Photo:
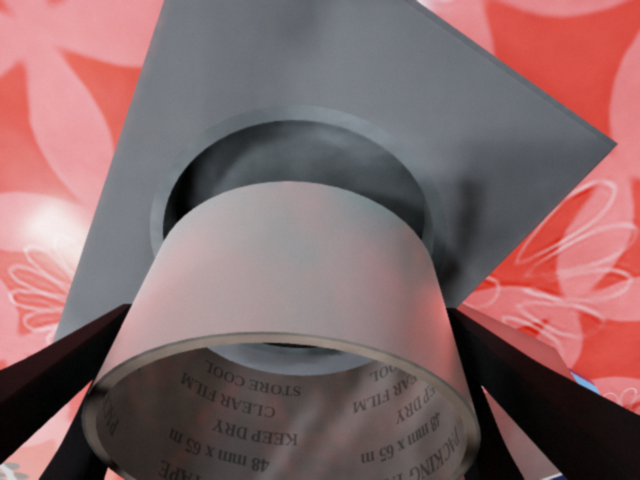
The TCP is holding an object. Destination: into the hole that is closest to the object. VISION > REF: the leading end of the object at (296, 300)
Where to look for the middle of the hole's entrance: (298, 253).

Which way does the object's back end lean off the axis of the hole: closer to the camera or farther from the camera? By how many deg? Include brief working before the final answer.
If it were straight, the object would be seen about 41° from end-on
It's seen about 47° from end-on
Its back end leans 47 - 41 = 6° farther from the camera, so its leading end points closer to the camera
Answer: Farther, 6 deg
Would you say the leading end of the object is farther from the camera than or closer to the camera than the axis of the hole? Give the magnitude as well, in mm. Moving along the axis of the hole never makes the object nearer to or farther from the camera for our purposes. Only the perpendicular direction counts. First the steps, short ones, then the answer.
Leading end at (296, 300), hole at (298, 253)
Gap along the axis ≈ 15.8 mm
Pushed straight in, it lands at (298, 269)
Its miss has a component of 16.3 px farther from the camera
Scale that way ≈ 2.5 px/mm
Offset = 16.3 / 2.5 = 6.5 mm
Answer: Farther, 6.5 mm
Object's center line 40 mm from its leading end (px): (284, 432)
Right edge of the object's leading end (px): (431, 311)
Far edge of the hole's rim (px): (291, 347)
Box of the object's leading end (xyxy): [155, 181, 435, 379]
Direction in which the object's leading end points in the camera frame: [0.02, -0.62, 0.78]
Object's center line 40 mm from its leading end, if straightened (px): (286, 420)
